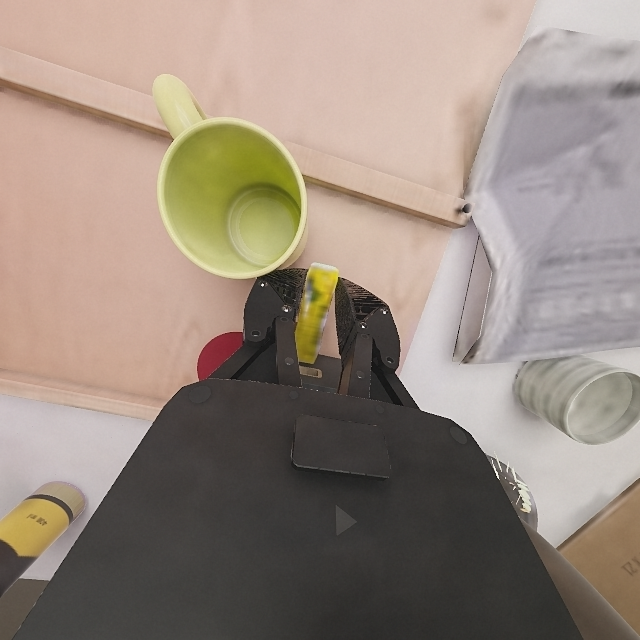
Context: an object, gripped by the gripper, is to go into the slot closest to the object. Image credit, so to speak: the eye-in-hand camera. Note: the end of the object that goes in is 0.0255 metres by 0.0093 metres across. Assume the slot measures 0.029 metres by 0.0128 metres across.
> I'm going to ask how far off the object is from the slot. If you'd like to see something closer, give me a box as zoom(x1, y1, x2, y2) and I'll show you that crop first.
zoom(250, 250, 390, 390)
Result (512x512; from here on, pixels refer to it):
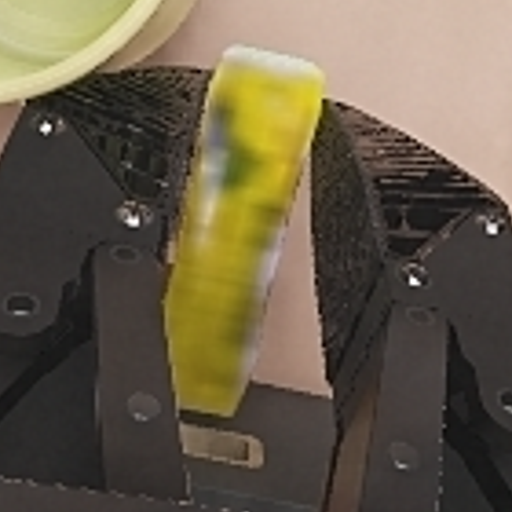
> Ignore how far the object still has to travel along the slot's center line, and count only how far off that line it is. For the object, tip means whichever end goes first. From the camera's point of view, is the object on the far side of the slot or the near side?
The far side
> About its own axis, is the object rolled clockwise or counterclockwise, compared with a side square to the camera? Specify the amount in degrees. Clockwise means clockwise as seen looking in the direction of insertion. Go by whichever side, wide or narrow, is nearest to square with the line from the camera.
counterclockwise, 4.3°
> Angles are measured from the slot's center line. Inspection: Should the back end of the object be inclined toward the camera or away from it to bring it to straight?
The back end should be inclined 15.2° away from the camera.
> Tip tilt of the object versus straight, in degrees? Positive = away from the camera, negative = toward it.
+15.2°
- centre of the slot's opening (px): (191, 439)
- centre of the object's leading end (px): (192, 402)
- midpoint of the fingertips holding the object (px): (262, 102)
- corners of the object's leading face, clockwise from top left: (152, 383), (235, 398), (234, 420), (147, 405)
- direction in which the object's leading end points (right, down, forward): [-0.22, 0.85, 0.47]
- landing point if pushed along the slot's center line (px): (189, 413)
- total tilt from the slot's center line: 15.2°
